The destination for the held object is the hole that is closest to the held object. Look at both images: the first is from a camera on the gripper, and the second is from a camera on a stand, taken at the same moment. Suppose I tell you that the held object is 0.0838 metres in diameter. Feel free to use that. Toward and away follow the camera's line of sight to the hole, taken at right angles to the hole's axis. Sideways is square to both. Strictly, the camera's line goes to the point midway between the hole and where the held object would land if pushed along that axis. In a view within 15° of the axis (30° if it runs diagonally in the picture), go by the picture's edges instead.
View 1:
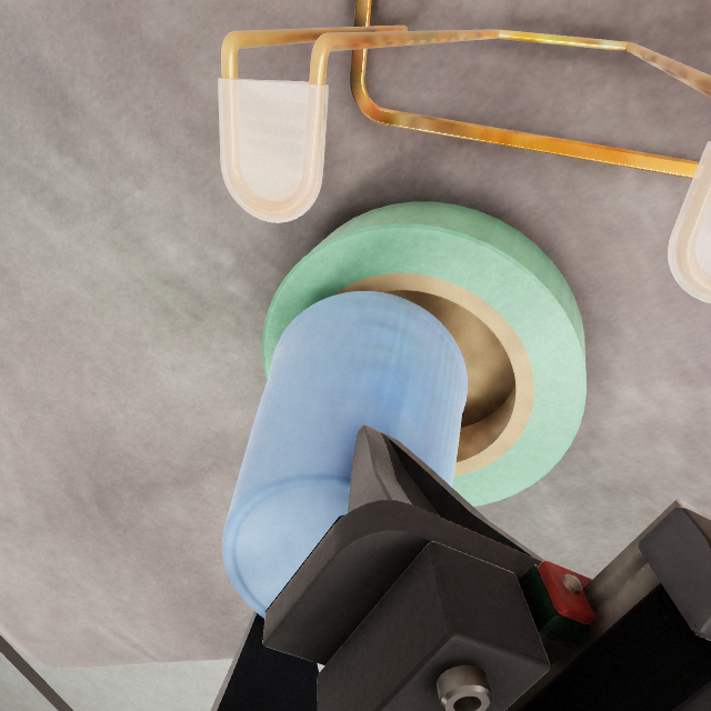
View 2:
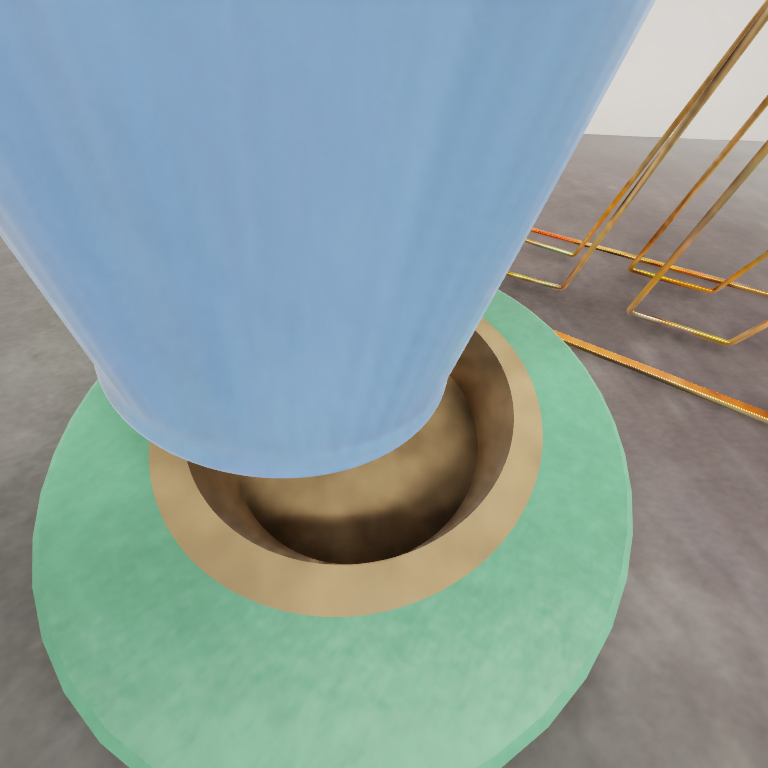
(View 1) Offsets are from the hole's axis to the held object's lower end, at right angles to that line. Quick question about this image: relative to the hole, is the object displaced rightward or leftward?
It's displaced leftward.

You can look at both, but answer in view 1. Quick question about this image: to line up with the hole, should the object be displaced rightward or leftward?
It should be displaced rightward.
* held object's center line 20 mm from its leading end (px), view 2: [308, 253]
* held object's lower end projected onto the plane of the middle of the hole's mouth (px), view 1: [374, 373]
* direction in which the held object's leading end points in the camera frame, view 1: [0.12, -0.39, 0.91]
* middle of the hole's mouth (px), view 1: [410, 384]

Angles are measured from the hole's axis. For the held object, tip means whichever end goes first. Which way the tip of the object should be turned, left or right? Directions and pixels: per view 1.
It should be turned to the right.

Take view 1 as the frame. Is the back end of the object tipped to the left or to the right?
right
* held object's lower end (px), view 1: [367, 385]
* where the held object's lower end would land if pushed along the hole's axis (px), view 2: [313, 349]
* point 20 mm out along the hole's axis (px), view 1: [399, 410]
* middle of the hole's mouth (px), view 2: [355, 375]

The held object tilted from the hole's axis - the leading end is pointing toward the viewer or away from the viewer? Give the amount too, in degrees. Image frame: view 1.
11° away
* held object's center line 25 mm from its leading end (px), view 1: [361, 413]
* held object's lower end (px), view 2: [306, 324]
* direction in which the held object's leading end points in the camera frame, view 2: [-0.26, 0.58, 0.77]

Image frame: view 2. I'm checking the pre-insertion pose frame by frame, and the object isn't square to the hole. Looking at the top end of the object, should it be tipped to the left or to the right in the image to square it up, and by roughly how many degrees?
To the left, about 13°

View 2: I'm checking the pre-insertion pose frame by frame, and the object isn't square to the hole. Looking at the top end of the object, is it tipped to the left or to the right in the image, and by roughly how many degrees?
To the right, about 13°
